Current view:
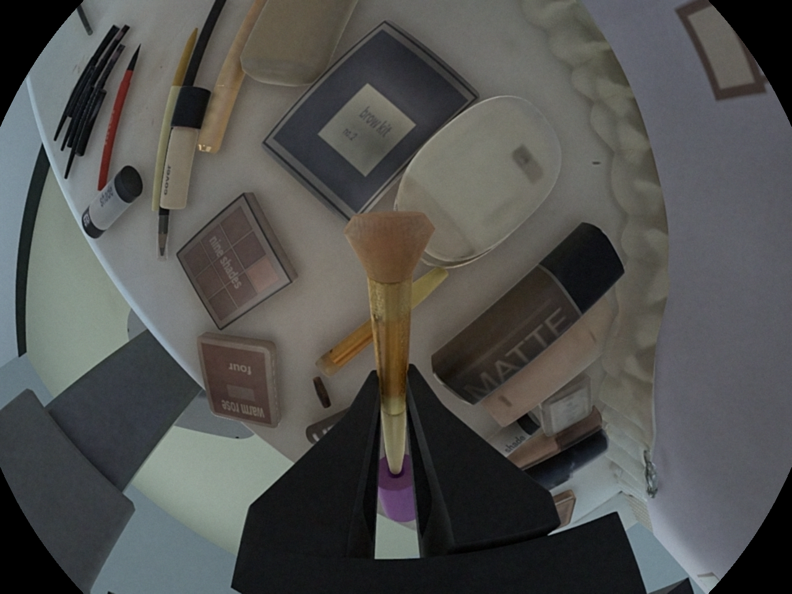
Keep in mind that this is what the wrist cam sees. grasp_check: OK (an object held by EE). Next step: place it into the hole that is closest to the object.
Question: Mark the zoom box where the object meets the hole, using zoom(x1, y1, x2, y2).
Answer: zoom(350, 400, 450, 500)
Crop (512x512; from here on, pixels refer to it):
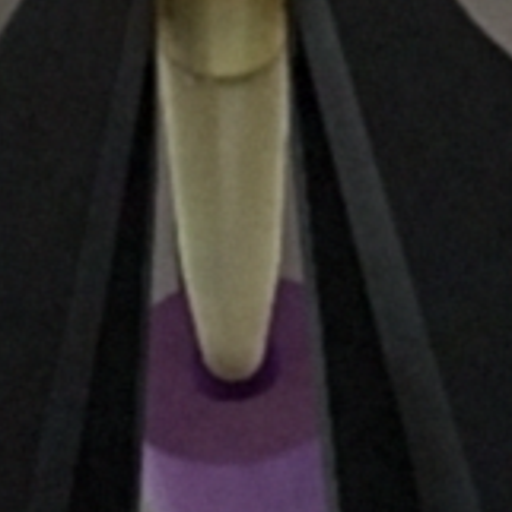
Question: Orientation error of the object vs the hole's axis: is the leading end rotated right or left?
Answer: Left
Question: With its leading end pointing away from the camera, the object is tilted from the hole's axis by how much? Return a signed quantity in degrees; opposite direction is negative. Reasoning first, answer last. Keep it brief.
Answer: If it were straight, the object would be seen about 39° from end-on
It's seen about 20° from end-on
Its back end leans 39 - 20 = 19° toward the camera, so its leading end points away from the camera
So: 19
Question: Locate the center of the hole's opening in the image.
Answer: (235, 364)
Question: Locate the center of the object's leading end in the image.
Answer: (233, 356)
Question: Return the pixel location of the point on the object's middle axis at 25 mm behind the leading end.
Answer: (227, 282)
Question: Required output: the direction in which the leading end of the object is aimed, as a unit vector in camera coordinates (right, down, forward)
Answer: [0.03, 0.80, 0.59]
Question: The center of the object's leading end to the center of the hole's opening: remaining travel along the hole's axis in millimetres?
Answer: 1.8 mm
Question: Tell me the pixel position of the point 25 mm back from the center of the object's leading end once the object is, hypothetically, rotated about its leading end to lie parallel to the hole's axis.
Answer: (201, 228)
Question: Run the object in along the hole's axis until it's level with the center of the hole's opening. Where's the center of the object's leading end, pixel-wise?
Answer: (235, 365)
